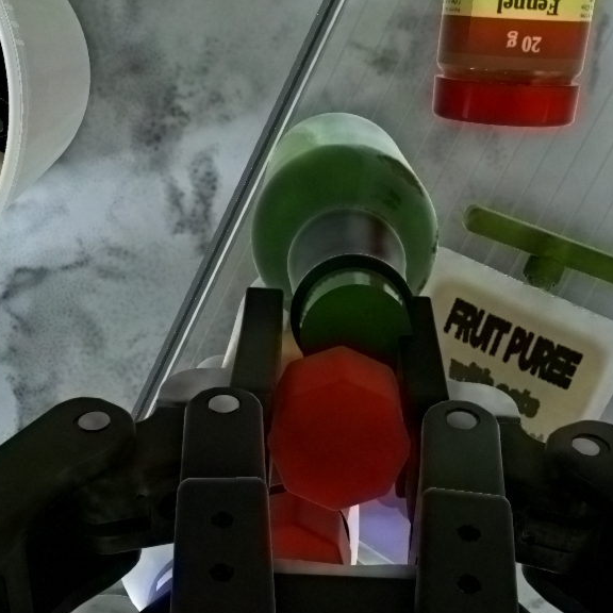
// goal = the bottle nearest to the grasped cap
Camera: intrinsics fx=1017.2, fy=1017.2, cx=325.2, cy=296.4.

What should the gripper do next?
Tilt the grasped cap's rear end 2.7 degrees nearer to the camera, pivoting on its leading end. Move the grasped cap 4 mm to the right and 11 mm nearer to the camera. Then push it straight on.
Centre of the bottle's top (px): (356, 338)
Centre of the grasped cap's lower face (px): (337, 411)
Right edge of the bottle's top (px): (412, 334)
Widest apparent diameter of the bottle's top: 113 px
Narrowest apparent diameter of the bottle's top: 107 px
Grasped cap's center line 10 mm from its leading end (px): (338, 435)
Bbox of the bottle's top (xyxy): [300, 284, 412, 391]
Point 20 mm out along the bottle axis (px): (360, 376)
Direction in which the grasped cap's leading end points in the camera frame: [-0.01, -0.30, 0.95]
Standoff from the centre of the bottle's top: 5 mm
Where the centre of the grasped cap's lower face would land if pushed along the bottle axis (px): (336, 400)
